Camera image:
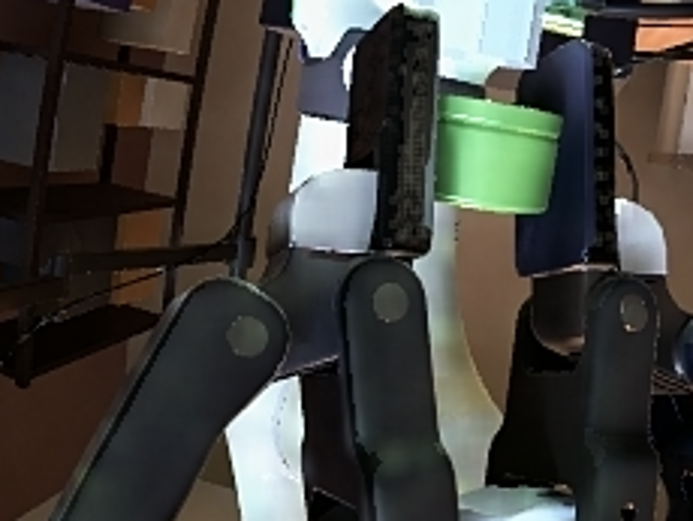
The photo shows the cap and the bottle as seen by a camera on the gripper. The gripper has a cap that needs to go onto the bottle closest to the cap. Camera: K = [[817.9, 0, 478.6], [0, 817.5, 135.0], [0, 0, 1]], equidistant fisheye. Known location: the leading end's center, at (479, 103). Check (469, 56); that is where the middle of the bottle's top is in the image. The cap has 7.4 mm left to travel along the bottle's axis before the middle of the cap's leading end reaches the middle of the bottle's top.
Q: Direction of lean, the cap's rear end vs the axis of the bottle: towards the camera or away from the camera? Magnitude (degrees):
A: 1° towards
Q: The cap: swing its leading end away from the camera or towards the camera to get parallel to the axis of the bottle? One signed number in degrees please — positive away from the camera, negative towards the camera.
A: -1
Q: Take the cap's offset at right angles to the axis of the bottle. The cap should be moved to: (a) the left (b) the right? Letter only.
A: a
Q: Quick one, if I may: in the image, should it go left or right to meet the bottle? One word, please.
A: left
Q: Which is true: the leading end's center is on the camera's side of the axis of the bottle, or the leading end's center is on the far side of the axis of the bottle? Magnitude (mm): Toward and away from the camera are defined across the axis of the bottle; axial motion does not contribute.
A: Can't tell exactly from this view: somewhere between 17.0 mm to the camera's side and 7.0 mm to the far side. I'd look again from closer, or from another side.
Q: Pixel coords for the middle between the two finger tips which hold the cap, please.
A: (480, 44)
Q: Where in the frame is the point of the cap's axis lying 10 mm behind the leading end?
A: (469, 163)
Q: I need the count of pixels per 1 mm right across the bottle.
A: 6.0
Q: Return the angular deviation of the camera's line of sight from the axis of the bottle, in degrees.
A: 85
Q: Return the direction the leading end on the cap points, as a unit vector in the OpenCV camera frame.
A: [0.16, -0.99, 0.00]
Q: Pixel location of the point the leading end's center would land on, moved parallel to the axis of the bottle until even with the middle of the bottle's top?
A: (487, 58)
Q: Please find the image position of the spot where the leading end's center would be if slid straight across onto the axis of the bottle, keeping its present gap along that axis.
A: (462, 100)
